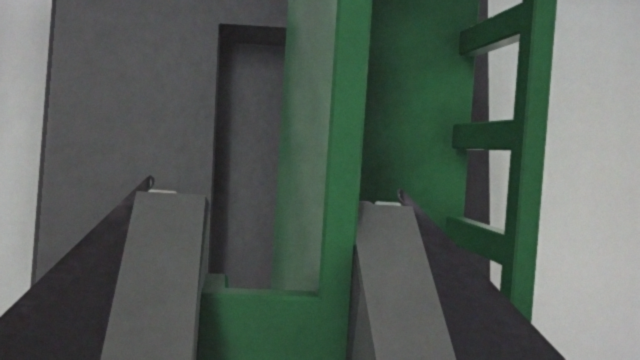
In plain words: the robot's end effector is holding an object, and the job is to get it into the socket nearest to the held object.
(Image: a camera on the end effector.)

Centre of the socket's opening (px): [304, 198]
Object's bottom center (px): [373, 131]
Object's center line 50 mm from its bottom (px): [491, 123]
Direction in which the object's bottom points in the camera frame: [-0.14, -0.06, 0.99]
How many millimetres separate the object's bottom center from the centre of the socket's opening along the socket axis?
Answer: Unclear when looking along the axis: probably 24 to 39 mm. A side view would settle it.
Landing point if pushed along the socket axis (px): [348, 156]
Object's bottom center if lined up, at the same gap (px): [319, 182]
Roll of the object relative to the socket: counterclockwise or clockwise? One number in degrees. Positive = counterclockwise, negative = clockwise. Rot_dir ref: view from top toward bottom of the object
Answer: -1
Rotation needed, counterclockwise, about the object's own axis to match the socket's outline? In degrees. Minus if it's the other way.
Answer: 1
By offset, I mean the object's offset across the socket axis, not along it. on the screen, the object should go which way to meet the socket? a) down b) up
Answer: a
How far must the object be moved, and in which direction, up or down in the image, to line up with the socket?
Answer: 8.6 mm down
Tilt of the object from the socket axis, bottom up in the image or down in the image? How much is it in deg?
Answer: Up, 10°
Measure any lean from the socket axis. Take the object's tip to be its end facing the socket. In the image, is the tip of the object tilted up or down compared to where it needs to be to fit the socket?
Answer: up
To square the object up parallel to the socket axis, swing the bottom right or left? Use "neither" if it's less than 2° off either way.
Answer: neither
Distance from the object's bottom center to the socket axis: 12.3 mm
